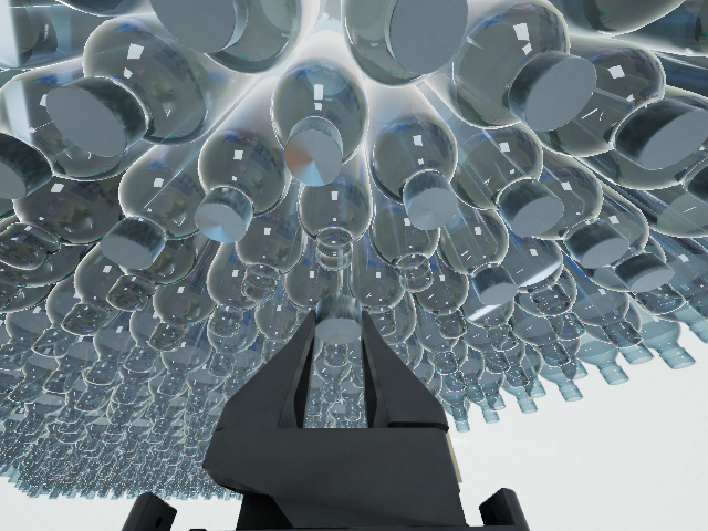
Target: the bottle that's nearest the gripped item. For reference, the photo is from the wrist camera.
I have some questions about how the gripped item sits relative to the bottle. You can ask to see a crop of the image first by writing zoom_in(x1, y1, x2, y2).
zoom_in(260, 220, 420, 380)
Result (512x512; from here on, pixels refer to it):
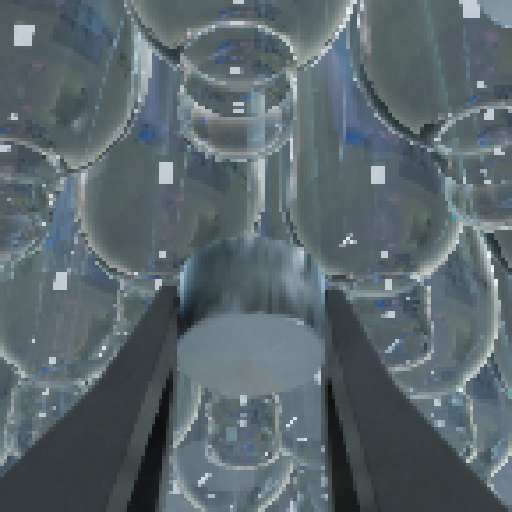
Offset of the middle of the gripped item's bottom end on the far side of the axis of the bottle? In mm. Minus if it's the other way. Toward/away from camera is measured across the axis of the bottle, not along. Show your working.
Leading end at (252, 281), bottle at (236, 123)
Gap along the axis ≈ 31.3 mm
Pushed straight on, it lands at (253, 165)
Its miss has a component of 41.3 px farther from the camera
Scale that way ≈ 3.28 px/mm
Offset = 41.3 / 3.28 = 12.6 mm
Answer: 12.6
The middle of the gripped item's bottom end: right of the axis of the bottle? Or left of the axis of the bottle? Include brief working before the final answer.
Leading end at (252, 281), bottle at (236, 123)
Gap along the axis ≈ 31.3 mm
Pushed straight on, it lands at (253, 165)
Its miss has a component of 17.0 px right
Scale that way ≈ 4.66 px/mm
Offset = 17.0 / 4.66 = 3.6 mm
Answer: Right
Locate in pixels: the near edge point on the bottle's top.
(236, 78)
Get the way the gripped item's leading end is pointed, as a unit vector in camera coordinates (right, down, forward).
[-0.02, -0.71, 0.71]
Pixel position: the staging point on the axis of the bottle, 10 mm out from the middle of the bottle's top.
(235, 157)
